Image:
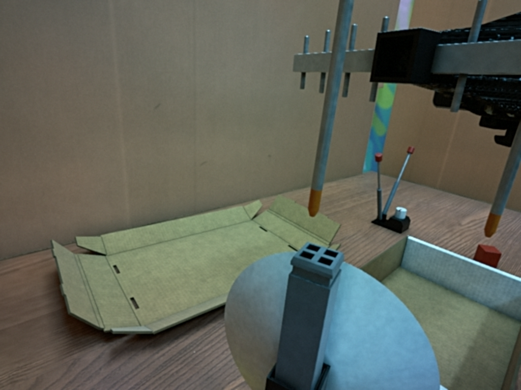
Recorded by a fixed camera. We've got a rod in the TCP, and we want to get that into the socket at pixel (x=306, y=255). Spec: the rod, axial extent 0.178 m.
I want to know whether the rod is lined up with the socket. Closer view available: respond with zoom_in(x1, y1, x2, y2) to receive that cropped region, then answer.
zoom_in(260, 130, 390, 260)
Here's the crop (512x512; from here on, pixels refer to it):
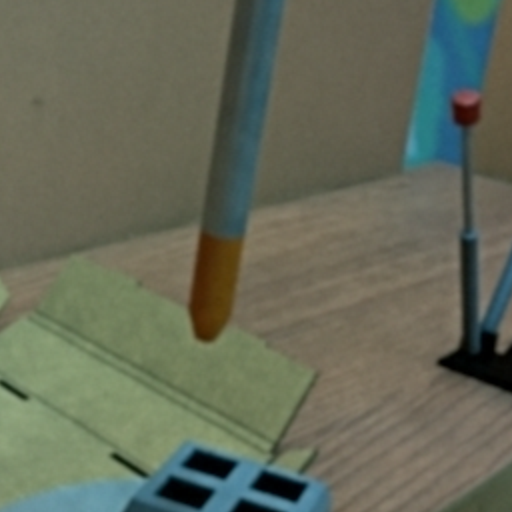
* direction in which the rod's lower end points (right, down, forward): [-0.07, 0.91, 0.40]
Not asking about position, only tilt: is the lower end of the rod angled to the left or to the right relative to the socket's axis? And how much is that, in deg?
left, 0.7°
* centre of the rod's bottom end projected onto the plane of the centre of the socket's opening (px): (186, 466)
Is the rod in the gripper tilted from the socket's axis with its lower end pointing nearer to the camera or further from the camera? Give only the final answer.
further
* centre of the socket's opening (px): (184, 493)
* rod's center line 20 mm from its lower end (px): (230, 179)
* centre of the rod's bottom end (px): (205, 339)
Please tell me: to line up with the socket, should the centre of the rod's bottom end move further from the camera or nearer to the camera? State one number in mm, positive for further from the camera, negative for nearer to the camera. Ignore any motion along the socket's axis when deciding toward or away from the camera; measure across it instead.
-6.5
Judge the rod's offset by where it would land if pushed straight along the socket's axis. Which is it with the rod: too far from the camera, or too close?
Too far from the camera, 6.5 mm.
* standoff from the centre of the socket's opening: 17.0 mm
